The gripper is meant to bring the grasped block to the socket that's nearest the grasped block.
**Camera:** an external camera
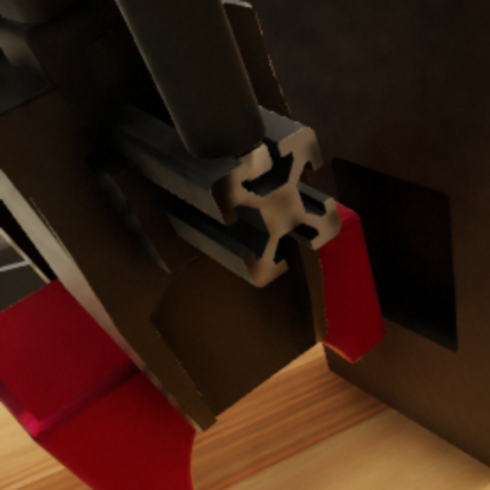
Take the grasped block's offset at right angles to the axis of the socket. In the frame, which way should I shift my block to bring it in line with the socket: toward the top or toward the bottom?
bottom

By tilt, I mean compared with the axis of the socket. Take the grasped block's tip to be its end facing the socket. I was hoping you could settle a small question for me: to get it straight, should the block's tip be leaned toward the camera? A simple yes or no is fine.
No

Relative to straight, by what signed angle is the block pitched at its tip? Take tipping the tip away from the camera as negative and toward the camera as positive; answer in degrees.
+6°

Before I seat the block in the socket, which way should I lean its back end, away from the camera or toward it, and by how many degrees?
Toward the camera, by 6 degrees.

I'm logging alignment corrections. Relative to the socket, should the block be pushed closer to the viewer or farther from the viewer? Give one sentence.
It should be pushed closer to the viewer.

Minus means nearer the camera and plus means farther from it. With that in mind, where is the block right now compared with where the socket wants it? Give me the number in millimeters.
+12.9 mm

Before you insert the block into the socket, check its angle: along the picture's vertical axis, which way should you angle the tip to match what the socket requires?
Down

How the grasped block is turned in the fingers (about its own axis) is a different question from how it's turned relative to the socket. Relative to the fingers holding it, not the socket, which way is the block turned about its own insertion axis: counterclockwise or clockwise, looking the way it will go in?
Clockwise

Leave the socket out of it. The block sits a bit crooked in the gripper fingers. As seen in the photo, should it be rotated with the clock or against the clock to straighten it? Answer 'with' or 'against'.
against

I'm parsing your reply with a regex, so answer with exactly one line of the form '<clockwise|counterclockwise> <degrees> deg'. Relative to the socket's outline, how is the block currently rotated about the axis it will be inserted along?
clockwise 6 deg

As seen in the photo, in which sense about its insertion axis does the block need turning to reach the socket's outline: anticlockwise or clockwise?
anticlockwise

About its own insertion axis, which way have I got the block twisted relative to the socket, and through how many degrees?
Clockwise, through 6 degrees.
